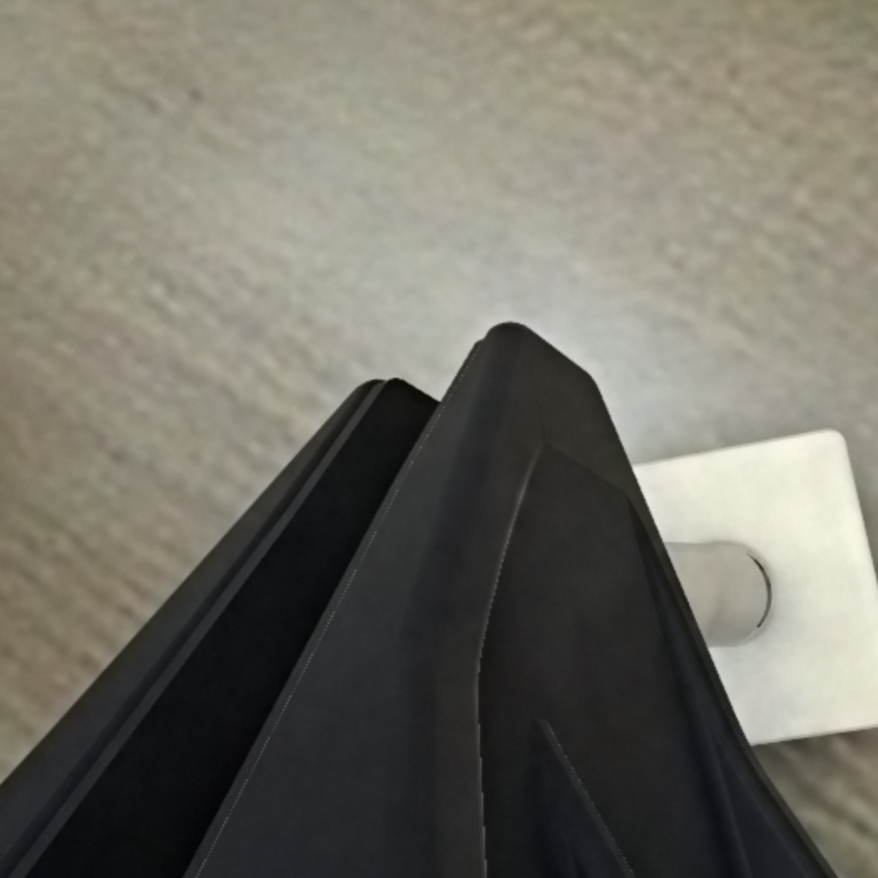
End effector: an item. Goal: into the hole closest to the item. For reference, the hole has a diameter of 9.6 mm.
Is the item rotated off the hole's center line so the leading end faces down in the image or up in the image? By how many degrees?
Up, 1°

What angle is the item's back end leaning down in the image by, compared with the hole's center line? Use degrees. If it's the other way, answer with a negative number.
1

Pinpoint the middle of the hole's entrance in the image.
(725, 593)

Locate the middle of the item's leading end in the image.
(721, 593)

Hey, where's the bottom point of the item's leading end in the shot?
(722, 644)

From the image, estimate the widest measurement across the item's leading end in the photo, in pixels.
101 px

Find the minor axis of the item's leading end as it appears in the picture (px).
92 px

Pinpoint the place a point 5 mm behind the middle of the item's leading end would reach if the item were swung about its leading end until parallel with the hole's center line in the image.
(720, 593)

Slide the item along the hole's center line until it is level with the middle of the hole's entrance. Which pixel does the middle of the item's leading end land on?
(723, 594)

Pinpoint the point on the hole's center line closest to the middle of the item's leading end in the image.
(724, 592)

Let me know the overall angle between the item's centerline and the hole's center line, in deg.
17°
